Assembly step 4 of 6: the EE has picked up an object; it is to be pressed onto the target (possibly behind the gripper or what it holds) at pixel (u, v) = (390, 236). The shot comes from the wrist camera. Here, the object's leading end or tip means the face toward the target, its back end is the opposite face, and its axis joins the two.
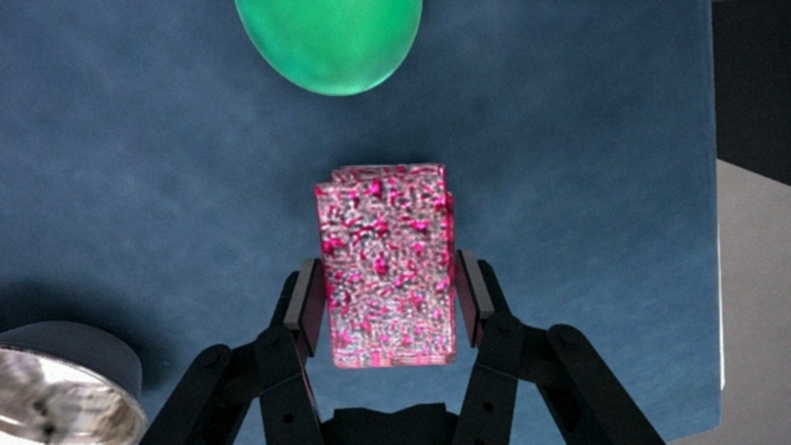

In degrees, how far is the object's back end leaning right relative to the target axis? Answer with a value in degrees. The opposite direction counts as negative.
-1
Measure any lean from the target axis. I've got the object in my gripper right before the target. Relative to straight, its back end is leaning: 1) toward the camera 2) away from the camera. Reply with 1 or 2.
1
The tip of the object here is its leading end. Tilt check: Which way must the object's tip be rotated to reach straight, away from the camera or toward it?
The tip must be rotated 22° toward the camera.
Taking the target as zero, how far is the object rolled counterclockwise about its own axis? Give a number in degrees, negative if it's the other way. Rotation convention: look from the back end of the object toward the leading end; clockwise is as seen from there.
-1
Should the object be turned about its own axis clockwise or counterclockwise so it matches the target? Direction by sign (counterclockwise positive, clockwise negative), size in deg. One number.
1
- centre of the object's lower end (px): (393, 283)
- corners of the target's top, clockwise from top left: (328, 170), (440, 162), (438, 287), (351, 293)
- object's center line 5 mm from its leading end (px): (393, 286)
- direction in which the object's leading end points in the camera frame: [0.00, -0.16, 0.99]
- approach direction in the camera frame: [-0.04, -0.52, 0.85]
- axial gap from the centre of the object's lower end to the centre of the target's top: 42.6 mm
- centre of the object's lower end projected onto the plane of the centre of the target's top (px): (390, 234)
